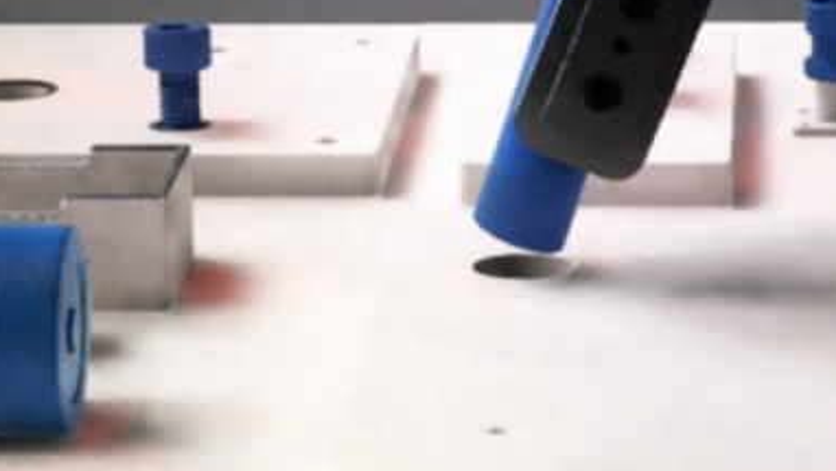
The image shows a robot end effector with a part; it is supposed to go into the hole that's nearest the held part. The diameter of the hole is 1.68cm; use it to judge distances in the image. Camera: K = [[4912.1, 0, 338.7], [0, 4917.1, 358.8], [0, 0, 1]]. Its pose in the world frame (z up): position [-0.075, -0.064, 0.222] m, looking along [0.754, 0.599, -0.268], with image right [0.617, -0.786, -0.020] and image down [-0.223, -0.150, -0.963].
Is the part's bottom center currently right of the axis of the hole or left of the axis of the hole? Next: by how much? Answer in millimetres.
1 mm left

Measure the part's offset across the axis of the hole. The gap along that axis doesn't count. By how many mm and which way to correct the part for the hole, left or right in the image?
1 mm right

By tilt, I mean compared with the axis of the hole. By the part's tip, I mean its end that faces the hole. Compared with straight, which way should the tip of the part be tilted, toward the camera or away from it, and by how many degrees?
Toward the camera, 3°

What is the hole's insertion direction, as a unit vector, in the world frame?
[0.00, 0.00, -1.00]
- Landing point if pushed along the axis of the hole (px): (517, 270)
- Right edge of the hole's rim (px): (576, 265)
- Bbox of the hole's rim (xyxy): [473, 253, 576, 278]
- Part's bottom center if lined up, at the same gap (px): (524, 230)

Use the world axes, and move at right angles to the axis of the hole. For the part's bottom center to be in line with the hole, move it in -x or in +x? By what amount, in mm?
3 mm +x
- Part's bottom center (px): (516, 235)
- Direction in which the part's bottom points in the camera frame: [-0.30, 0.90, 0.31]
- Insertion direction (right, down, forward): [0.02, 0.96, 0.27]

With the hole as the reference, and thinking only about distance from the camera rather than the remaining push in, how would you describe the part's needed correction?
Further from the camera

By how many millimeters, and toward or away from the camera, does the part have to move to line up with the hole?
3 mm away from the camera.

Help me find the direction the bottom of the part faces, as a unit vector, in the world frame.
[-0.15, 0.29, -0.95]
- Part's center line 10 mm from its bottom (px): (535, 179)
